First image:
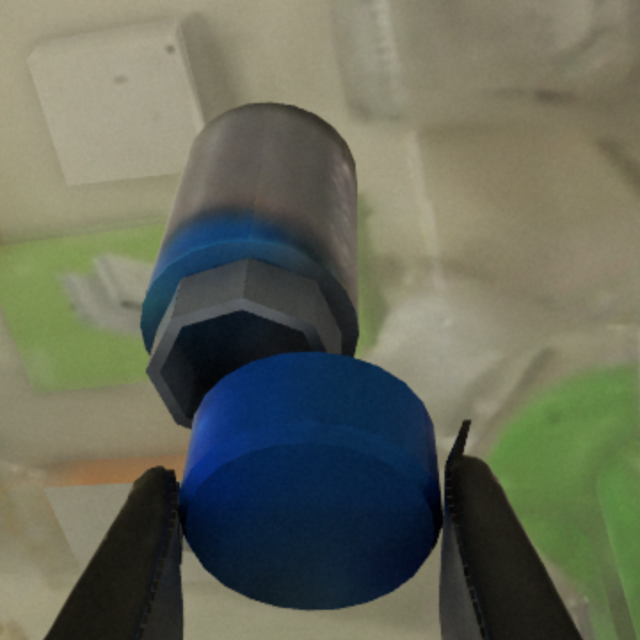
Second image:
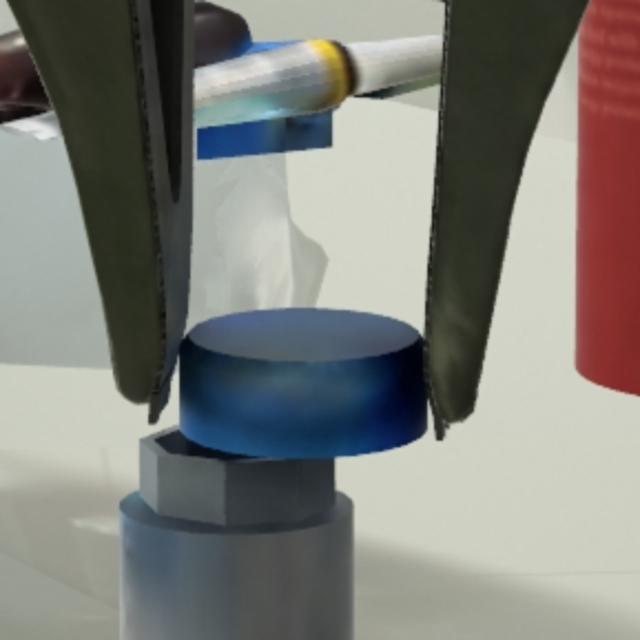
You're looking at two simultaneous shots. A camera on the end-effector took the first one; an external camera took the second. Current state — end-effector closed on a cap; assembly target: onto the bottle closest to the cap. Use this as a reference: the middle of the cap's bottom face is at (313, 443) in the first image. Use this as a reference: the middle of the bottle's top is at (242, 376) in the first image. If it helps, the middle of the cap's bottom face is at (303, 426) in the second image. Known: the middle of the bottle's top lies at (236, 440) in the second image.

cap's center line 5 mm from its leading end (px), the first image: (311, 485)
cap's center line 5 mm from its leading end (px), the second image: (303, 379)
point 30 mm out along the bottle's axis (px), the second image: (235, 160)
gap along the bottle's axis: 3.1 mm
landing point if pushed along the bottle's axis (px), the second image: (303, 454)
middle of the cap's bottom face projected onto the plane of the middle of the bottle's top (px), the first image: (314, 419)
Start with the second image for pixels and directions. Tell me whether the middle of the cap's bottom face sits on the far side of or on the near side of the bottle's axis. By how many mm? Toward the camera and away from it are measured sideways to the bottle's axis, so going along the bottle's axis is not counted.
near side, 6.7 mm
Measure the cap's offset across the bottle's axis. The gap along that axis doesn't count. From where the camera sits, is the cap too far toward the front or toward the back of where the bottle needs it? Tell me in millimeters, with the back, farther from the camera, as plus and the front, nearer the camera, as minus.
-6.7 mm
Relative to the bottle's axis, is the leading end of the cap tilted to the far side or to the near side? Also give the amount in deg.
far side, 1 degree
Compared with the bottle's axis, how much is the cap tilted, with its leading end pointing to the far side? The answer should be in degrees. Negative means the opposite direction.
1
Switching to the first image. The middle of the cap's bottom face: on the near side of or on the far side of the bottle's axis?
far side
